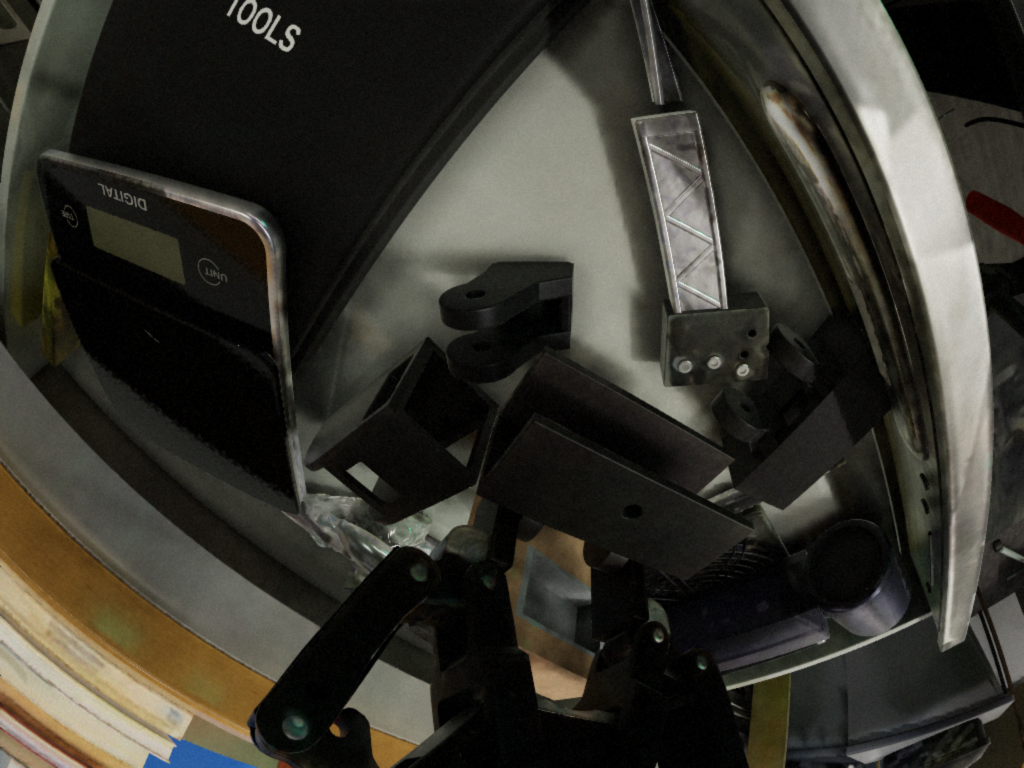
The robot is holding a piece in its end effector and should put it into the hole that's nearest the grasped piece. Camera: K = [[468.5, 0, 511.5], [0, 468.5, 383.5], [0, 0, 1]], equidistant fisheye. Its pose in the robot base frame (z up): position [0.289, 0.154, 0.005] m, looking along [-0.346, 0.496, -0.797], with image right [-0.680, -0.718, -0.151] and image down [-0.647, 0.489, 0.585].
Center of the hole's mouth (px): (567, 606)
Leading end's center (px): (552, 540)
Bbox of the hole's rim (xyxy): [522, 551, 602, 656]
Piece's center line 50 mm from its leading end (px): (644, 458)
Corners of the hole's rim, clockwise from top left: (533, 551), (602, 600), (599, 656), (522, 613)
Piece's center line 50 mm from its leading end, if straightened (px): (678, 484)
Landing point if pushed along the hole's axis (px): (532, 548)

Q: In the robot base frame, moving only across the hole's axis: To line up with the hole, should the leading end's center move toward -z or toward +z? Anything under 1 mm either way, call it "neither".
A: +z

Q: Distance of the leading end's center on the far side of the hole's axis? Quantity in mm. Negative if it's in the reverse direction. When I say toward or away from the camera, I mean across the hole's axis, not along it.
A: -8.3

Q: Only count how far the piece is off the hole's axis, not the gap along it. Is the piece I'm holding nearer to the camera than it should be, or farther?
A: It's nearer than it should be.

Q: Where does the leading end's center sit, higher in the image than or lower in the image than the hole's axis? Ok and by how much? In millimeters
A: Higher, 24.9 mm

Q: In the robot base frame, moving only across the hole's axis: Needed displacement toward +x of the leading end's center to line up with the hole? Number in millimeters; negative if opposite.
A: -22.0

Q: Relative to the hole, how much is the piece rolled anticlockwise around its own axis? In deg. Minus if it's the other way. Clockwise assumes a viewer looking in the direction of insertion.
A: +1

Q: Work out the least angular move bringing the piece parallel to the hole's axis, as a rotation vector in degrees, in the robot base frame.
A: [-1, 0, -18]

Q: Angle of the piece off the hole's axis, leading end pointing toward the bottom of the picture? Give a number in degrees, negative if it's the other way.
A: +12

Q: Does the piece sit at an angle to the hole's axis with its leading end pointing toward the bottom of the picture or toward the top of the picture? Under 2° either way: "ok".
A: Down

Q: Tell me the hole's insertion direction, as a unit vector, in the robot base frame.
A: [0.00, 1.00, 0.00]

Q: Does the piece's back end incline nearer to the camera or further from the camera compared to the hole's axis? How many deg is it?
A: Nearer, 14°

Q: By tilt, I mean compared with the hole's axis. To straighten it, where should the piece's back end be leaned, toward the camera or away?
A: It should be leaned away from the camera.
